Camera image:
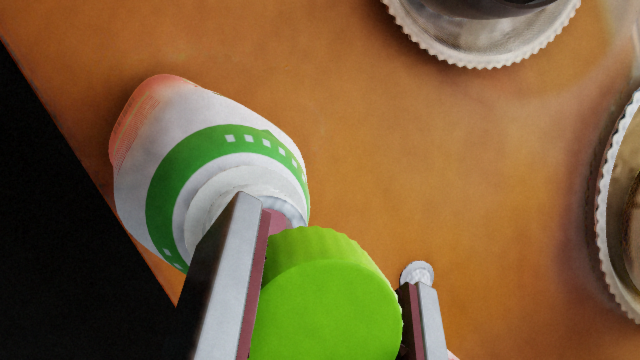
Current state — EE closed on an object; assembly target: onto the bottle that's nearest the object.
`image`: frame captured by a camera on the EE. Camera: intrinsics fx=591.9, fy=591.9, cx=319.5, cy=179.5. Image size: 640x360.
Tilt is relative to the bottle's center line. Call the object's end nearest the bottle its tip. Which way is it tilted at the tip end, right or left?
right
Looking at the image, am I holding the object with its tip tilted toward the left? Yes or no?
No
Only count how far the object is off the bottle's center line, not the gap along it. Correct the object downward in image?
No
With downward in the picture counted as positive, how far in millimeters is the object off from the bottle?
+0.8 mm
